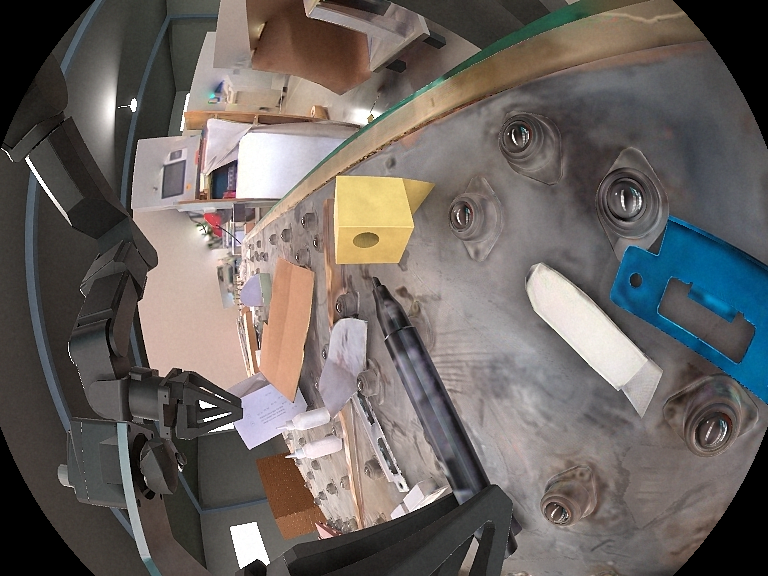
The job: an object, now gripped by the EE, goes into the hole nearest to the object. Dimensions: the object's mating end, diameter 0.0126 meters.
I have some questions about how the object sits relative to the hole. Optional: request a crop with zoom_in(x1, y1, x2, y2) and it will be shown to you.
zoom_in(270, 190, 470, 390)
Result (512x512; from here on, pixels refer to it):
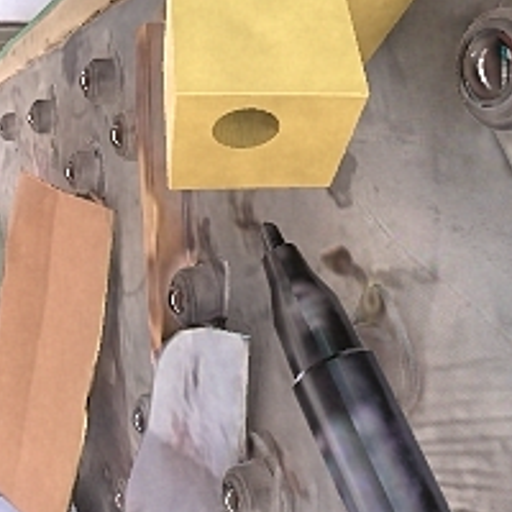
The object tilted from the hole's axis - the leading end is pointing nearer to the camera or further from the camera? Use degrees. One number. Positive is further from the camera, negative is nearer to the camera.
1
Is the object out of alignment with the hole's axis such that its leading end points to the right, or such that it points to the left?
left
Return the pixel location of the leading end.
(265, 223)
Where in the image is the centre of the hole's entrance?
(245, 129)
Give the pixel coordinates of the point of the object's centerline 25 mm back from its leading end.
(320, 343)
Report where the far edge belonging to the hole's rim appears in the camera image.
(248, 147)
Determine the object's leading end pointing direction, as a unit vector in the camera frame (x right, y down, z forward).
[-0.39, -0.82, 0.42]
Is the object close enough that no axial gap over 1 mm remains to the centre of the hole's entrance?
no
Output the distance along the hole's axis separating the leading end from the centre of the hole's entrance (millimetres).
22.9
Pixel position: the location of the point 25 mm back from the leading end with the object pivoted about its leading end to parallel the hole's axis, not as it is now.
(282, 353)
